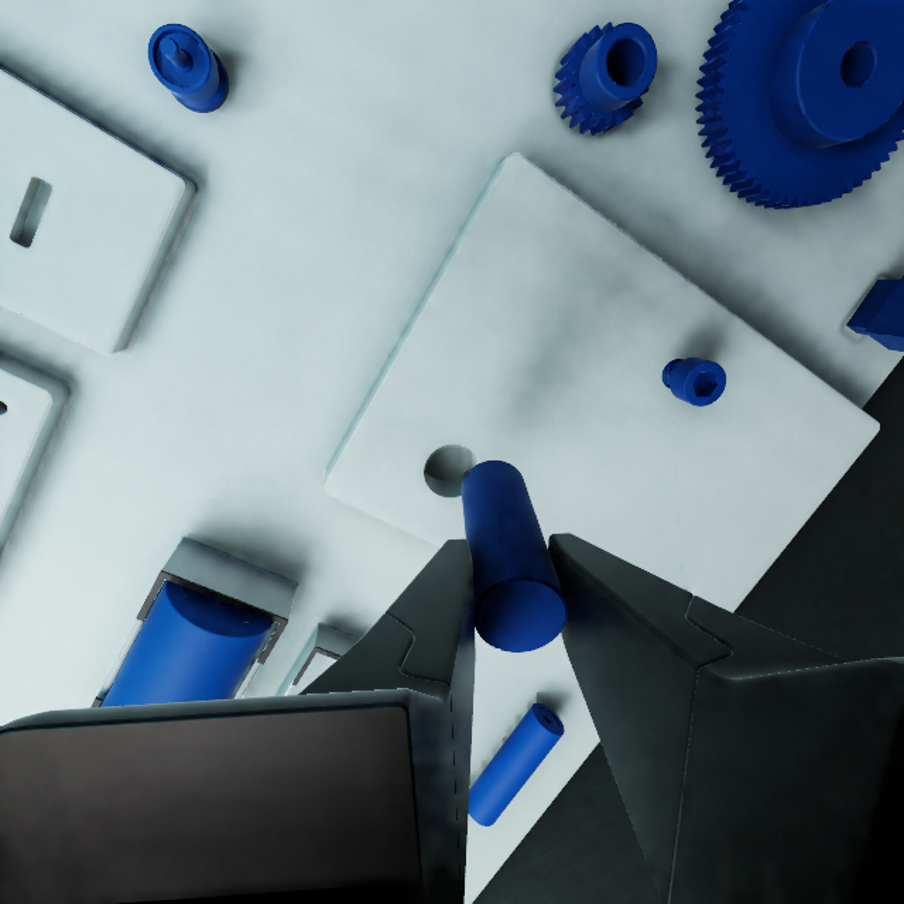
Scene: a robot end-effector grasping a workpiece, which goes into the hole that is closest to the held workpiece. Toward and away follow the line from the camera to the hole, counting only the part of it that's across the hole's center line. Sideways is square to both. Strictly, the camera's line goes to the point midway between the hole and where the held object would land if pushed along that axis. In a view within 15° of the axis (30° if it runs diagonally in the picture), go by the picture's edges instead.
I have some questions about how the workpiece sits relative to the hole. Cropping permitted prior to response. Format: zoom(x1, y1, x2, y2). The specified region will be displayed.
zoom(290, 330, 610, 650)
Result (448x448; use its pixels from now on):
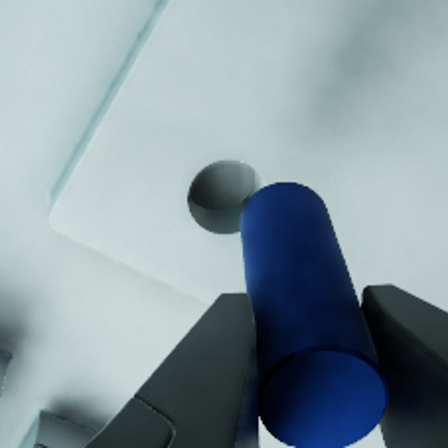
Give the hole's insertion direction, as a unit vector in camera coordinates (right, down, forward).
[-0.14, -0.32, 0.94]
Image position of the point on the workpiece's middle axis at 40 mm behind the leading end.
(313, 356)
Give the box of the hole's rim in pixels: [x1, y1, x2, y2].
[188, 160, 266, 234]
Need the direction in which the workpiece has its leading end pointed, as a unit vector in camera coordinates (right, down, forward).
[-0.03, -0.38, 0.92]
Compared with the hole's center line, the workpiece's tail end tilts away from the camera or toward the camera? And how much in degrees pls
Away, 0.6°
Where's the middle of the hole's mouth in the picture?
(227, 197)
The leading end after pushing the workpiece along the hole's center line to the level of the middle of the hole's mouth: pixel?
(258, 175)
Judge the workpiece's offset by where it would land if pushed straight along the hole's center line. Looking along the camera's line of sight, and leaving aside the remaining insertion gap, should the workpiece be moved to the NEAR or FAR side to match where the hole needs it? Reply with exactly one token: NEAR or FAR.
FAR
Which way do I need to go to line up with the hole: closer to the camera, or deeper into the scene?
Deeper into the scene.
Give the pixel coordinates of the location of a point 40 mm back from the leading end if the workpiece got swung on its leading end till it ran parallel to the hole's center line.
(349, 338)
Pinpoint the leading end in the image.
(284, 221)
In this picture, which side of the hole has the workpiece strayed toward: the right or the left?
It has strayed toward the right.
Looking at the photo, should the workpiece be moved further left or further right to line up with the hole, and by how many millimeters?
Further left, 8.0 mm
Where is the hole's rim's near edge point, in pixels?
(210, 164)
